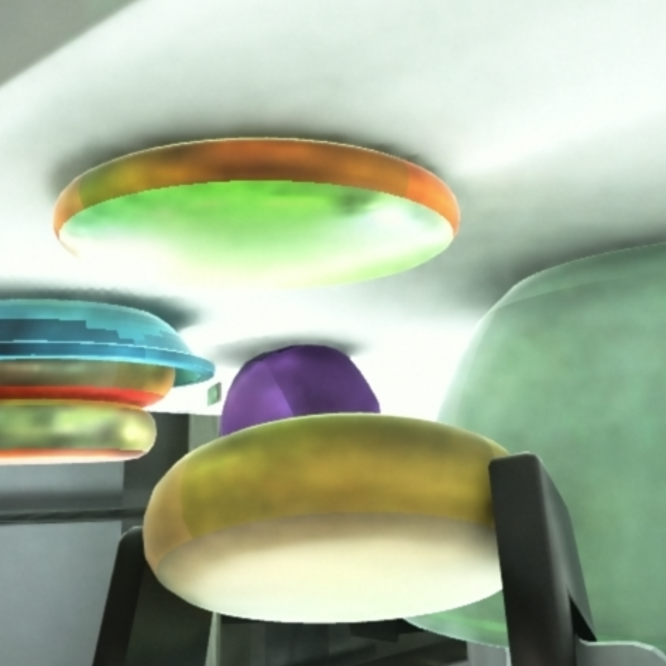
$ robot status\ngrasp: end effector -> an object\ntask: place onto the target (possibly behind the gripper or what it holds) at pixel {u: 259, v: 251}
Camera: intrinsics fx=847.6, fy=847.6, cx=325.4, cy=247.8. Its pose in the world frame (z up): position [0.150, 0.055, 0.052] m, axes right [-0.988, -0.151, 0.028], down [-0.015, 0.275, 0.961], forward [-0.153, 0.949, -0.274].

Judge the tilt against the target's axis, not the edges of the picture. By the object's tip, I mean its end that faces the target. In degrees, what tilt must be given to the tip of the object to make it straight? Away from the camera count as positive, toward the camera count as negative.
-20°
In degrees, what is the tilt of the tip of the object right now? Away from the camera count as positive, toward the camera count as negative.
+20°
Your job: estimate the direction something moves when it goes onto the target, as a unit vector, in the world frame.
[0.00, 0.00, -1.00]
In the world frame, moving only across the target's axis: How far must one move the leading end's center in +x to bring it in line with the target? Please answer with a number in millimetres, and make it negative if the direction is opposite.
13.4
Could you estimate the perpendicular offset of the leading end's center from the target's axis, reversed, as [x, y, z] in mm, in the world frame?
[13.4, 1.9, 0.0]
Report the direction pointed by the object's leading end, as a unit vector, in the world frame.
[-0.04, 0.34, -0.94]
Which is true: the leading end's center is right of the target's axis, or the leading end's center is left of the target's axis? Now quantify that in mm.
13.5 mm right
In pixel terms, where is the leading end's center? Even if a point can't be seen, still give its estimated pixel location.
(340, 473)
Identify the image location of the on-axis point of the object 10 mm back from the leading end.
(342, 532)
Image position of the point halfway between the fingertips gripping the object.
(338, 492)
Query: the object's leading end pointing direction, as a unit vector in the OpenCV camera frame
[-0.04, -0.81, 0.59]
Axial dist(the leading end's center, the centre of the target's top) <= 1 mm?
no
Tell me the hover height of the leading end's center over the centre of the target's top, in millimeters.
39.7
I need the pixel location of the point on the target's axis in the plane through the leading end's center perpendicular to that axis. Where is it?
(260, 475)
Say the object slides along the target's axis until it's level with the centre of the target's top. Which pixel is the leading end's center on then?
(332, 249)
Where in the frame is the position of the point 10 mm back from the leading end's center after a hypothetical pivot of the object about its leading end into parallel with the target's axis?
(341, 535)
